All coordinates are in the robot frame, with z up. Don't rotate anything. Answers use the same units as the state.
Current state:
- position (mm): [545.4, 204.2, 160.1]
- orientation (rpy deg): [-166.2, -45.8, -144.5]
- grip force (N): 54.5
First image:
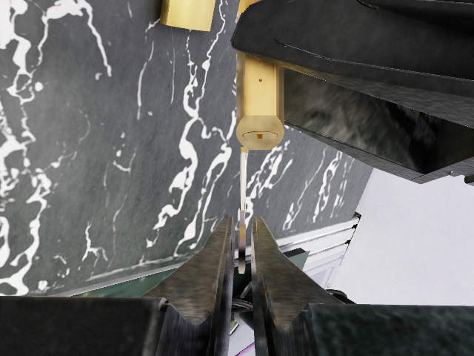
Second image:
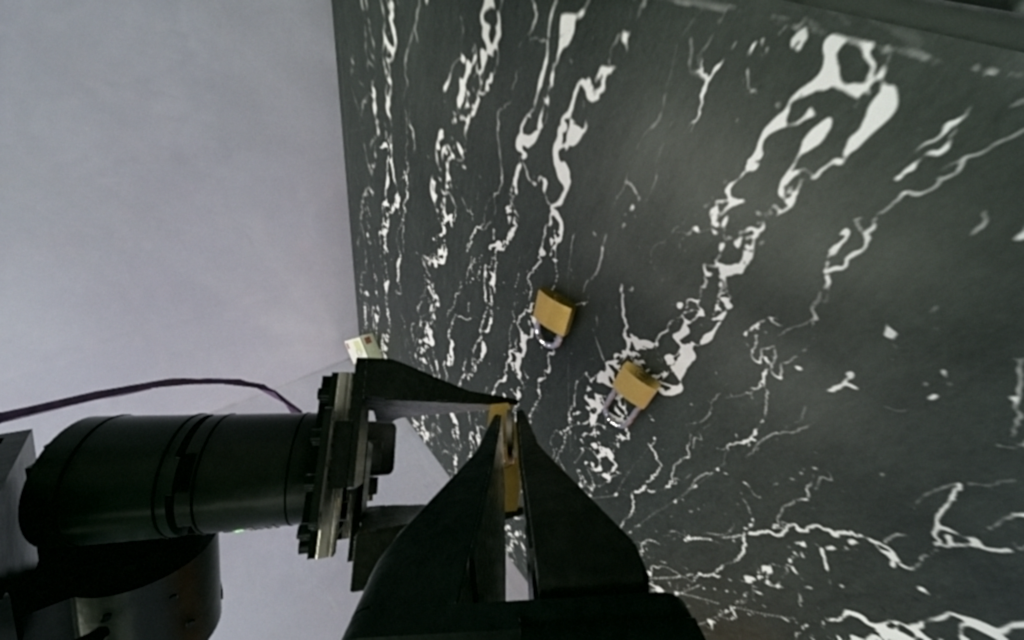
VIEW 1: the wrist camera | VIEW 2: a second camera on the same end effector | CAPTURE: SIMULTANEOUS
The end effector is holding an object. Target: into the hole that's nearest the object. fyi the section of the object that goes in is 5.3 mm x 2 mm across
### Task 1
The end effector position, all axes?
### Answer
[545.4, 204.2, 160.1]
